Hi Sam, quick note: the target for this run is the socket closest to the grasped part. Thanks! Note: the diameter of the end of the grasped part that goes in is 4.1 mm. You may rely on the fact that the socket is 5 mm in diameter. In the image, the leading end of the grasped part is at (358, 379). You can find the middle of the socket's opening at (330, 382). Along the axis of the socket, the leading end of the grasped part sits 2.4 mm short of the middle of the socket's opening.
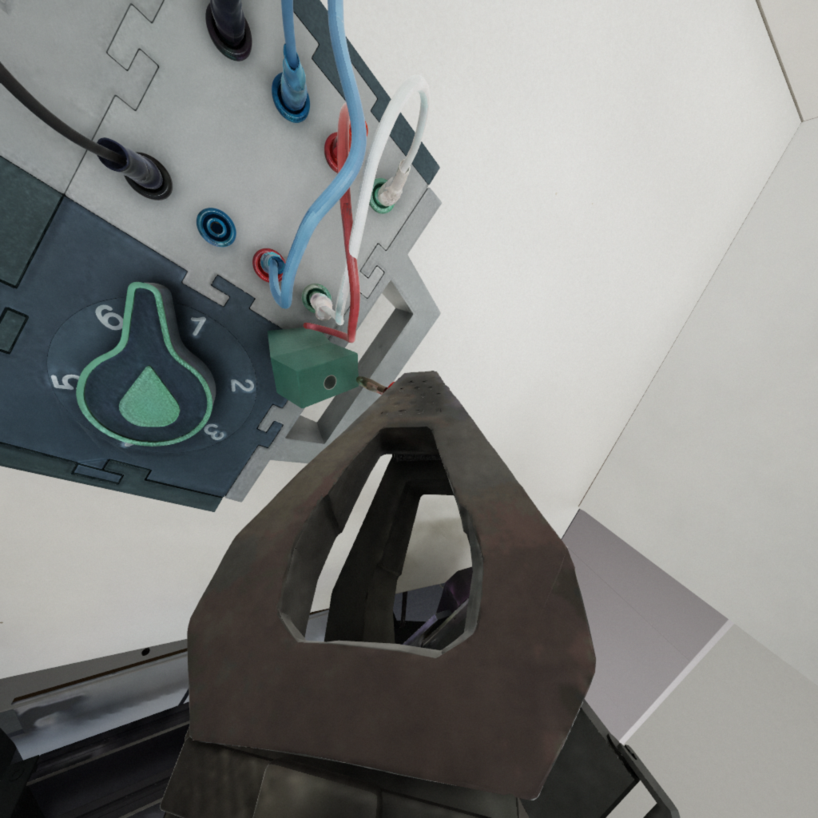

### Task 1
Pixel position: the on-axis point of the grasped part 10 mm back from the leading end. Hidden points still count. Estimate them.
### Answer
(376, 387)
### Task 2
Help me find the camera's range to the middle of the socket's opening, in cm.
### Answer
11.1 cm
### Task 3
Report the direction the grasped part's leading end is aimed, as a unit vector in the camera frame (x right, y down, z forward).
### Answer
[-0.76, -0.37, 0.54]
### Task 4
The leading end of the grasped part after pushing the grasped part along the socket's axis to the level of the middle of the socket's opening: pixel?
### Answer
(354, 377)
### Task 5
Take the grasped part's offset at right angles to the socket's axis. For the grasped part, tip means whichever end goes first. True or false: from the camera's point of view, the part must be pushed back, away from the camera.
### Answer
False
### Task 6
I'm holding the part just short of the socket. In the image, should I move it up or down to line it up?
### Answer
down
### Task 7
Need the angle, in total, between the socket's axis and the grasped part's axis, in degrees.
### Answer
0.8°
